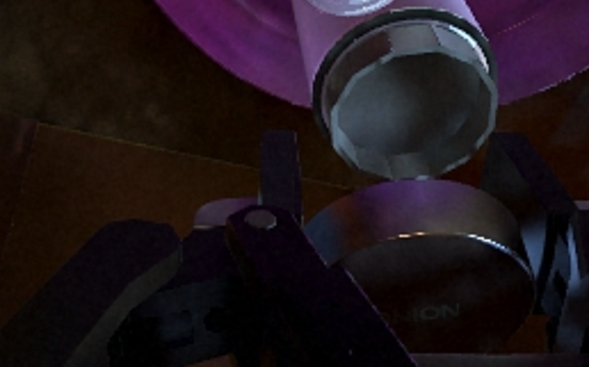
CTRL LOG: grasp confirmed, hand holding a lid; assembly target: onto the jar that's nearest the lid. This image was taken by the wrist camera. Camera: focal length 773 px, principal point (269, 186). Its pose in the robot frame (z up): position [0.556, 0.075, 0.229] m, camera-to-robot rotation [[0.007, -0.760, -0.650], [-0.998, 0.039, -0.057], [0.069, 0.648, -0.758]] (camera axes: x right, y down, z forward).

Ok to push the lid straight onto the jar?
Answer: No. Tilt the lid's tail end 4° right and 4° to the near side, pivoting on its leading end. Shift the lid 10.6 mm right and 2.9 mm to the near side. Then push it straight on.

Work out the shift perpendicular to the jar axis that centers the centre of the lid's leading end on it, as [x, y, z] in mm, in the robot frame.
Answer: [6.4, -8.9, 0.0]

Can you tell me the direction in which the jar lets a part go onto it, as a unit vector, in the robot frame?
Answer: [0.00, 0.00, -1.00]

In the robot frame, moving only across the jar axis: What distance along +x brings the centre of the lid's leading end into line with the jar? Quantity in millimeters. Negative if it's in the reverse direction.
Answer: 6.4
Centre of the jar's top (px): (414, 119)
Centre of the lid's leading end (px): (404, 258)
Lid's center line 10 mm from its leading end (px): (412, 301)
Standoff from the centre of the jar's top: 36.0 mm
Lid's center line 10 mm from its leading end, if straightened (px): (415, 298)
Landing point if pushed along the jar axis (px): (372, 144)
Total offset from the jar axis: 11.0 mm
